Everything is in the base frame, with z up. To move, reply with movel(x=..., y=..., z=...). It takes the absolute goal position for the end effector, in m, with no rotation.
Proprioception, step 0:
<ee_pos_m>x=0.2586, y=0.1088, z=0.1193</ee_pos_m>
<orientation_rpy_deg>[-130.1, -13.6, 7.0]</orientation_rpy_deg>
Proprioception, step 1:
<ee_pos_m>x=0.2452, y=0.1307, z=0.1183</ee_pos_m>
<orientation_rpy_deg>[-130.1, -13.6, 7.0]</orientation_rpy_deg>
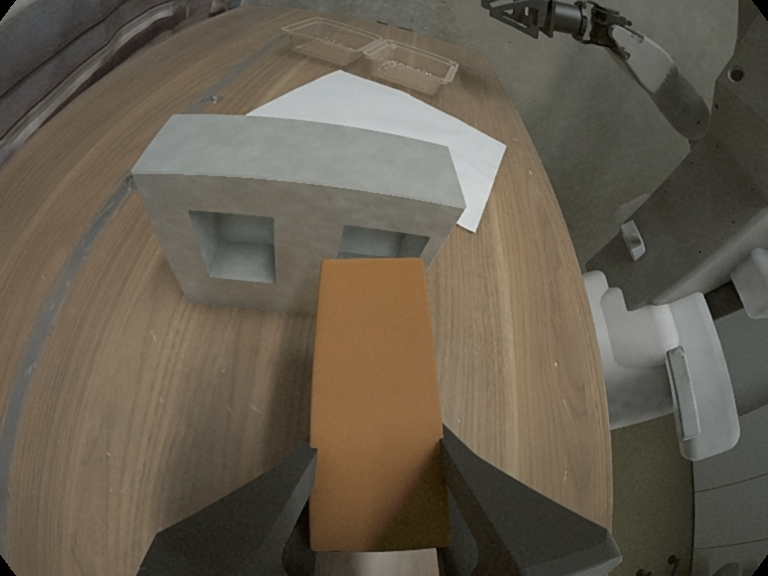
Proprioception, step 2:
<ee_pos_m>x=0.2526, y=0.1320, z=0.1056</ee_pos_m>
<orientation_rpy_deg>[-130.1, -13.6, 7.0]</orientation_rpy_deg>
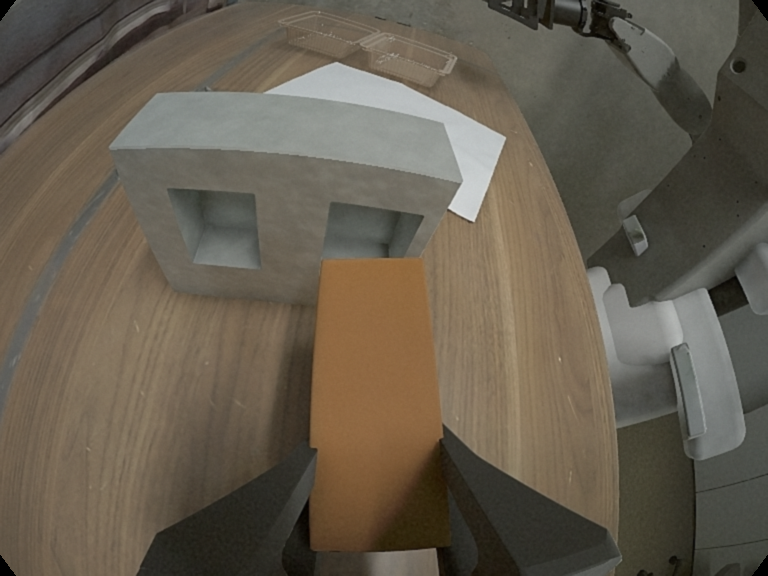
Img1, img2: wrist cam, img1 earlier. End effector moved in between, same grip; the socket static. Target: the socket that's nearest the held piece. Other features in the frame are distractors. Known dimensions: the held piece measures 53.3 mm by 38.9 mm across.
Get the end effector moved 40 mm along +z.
movel(x=0.2526, y=0.1320, z=0.1456)
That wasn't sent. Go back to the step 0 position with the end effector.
movel(x=0.2586, y=0.1088, z=0.1193)
